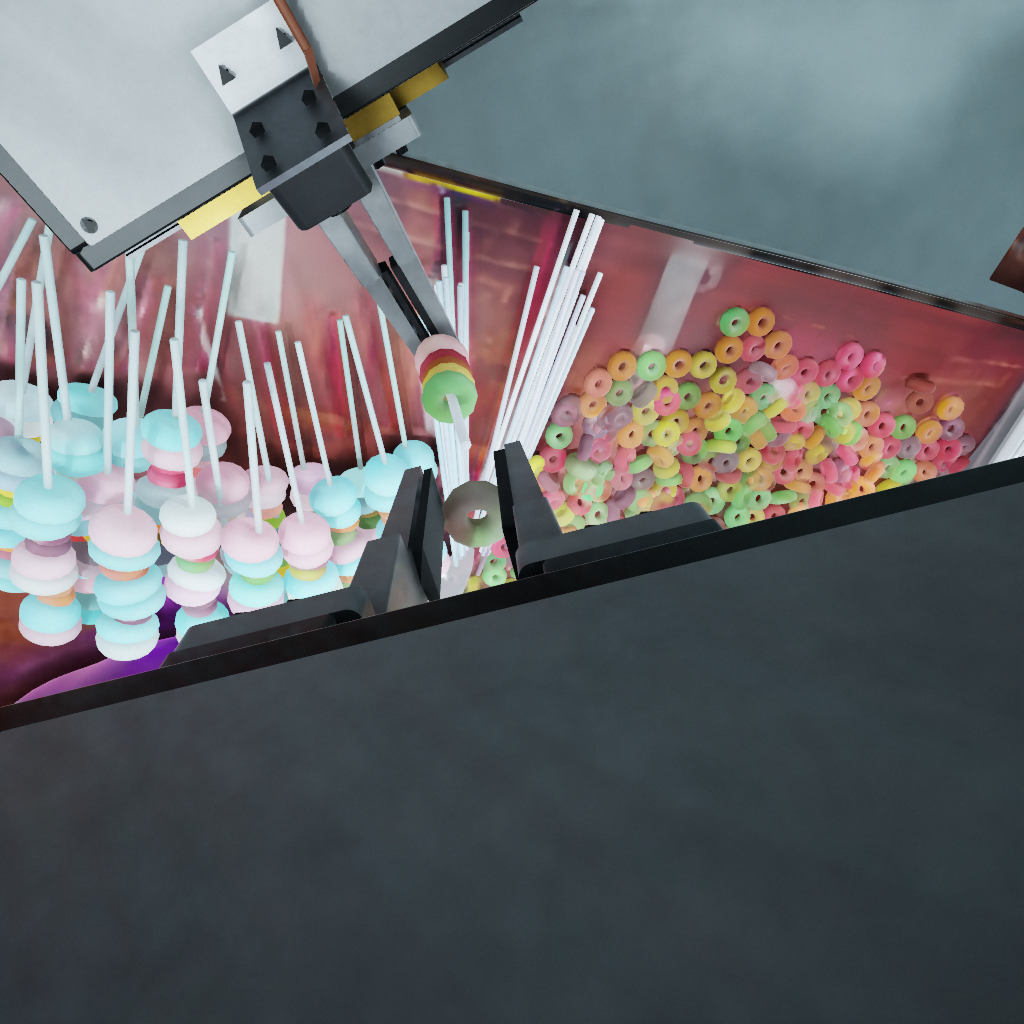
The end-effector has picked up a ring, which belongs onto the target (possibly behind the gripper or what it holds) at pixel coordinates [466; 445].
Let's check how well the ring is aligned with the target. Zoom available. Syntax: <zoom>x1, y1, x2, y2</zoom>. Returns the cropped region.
<zoom>410, 410, 570, 570</zoom>
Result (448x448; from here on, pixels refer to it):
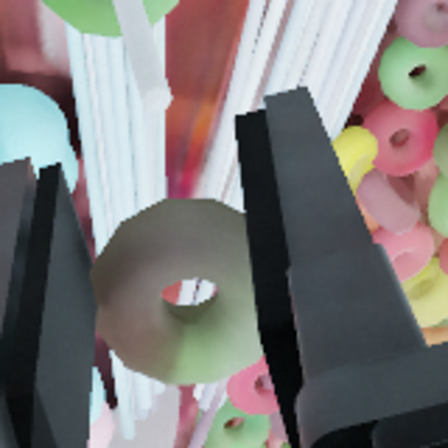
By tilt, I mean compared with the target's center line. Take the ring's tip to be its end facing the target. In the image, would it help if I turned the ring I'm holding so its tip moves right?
No
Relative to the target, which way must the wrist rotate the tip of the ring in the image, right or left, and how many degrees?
Left, 5.8 degrees
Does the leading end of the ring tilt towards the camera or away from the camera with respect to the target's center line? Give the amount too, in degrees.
away, 3.1°
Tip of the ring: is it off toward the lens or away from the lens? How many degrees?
Away from the lens, 3.1°
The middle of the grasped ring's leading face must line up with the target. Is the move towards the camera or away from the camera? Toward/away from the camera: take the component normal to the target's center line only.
towards
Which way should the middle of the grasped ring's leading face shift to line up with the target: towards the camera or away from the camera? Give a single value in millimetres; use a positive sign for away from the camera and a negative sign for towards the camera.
-1.2
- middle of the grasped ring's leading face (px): (186, 269)
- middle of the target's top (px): (157, 100)
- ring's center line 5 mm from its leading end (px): (190, 299)
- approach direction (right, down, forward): [-0.21, -0.56, 0.80]
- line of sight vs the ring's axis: 33.1°
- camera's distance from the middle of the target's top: 19.9 cm
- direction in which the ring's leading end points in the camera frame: [-0.10, -0.55, 0.83]
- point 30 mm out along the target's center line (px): (210, 260)
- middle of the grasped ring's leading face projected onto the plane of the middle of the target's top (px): (140, 116)
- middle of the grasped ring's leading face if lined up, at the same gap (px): (207, 251)
